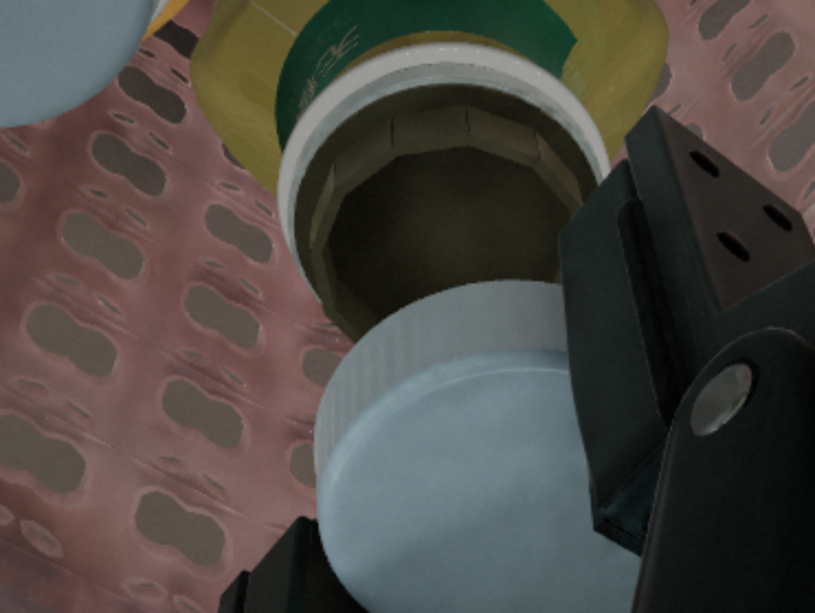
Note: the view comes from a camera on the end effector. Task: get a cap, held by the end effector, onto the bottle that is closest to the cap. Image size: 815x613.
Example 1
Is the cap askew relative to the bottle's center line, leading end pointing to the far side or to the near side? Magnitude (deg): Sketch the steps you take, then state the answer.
Leading end at (504, 439)
10 mm back along its center line: (512, 500)
If it were straight, that would be at (512, 500)
The difference has a component of 0.3 px to the near side
At about 7.86 px/mm, that's 0.3 / 7.86 = 0.0 mm
Its tail end leans asin(0.0 / 10) = 0° that way
Final answer: 0 deg
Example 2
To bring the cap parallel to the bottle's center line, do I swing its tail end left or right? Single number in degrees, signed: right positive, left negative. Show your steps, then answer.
Leading end at (504, 439)
10 mm back along its center line: (512, 500)
If it were straight, that would be at (512, 500)
The difference has a component of 0.6 px left
At about 10.17 px/mm, that's 0.6 / 10.17 = 0.1 mm
Its tail end leans asin(0.1 / 10) = 1° that way, so its leading end points right
Final answer: 1
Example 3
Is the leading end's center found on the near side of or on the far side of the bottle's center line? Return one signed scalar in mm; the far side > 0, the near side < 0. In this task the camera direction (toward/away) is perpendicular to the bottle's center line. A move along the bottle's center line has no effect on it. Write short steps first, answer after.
Leading end at (504, 439), bottle at (453, 264)
Gap along the axis ≈ 29.2 mm
Pushed straight on, it lands at (483, 291)
Its miss has a component of 31.4 px to the far side
Scale that way ≈ 7.21 px/mm
Offset = 31.4 / 7.21 = 4.4 mm
Final answer: 4.4
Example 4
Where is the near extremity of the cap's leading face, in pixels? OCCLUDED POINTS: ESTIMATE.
(484, 279)
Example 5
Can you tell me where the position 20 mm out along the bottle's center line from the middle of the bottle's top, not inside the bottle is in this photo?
(464, 358)
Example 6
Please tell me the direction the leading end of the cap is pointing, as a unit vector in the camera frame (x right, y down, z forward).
[-0.11, -0.55, 0.83]
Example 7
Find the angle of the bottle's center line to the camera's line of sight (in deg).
31 deg
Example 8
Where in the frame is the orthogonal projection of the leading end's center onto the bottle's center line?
(469, 409)
